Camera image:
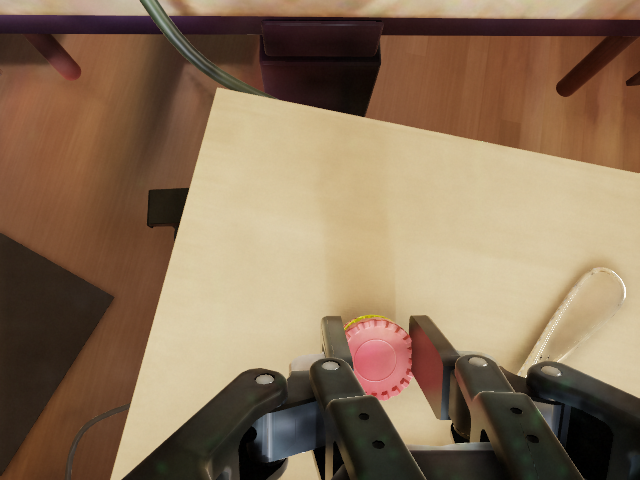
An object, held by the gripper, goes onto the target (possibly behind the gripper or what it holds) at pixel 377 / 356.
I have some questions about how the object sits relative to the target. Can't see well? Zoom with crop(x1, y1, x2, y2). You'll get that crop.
crop(300, 270, 490, 460)
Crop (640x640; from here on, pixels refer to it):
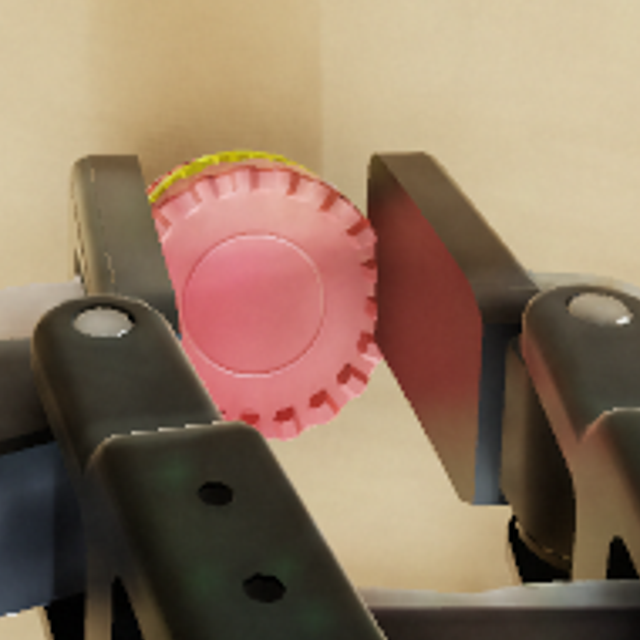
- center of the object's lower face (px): [248, 292]
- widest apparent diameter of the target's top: 273 px
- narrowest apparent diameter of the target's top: 258 px
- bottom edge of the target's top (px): [263, 431]
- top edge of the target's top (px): [256, 158]
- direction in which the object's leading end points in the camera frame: [-0.06, -0.06, 1.00]
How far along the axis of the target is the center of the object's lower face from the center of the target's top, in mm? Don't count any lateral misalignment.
Unclear from nearly end-on: roughly 1 to 21 mm. A side view would help.
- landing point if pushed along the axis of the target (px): [237, 288]
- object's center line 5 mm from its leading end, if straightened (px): [255, 295]
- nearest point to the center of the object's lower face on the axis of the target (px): [272, 297]
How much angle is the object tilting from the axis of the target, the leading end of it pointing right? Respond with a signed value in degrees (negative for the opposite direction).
-1.2
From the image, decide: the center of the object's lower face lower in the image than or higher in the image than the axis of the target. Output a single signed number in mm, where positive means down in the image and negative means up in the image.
-1
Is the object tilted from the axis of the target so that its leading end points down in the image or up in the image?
up
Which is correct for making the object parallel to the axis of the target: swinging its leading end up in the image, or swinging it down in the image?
down
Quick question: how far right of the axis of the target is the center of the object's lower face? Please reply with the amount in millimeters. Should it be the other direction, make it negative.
-3
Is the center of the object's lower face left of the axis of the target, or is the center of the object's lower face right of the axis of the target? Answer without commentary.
left
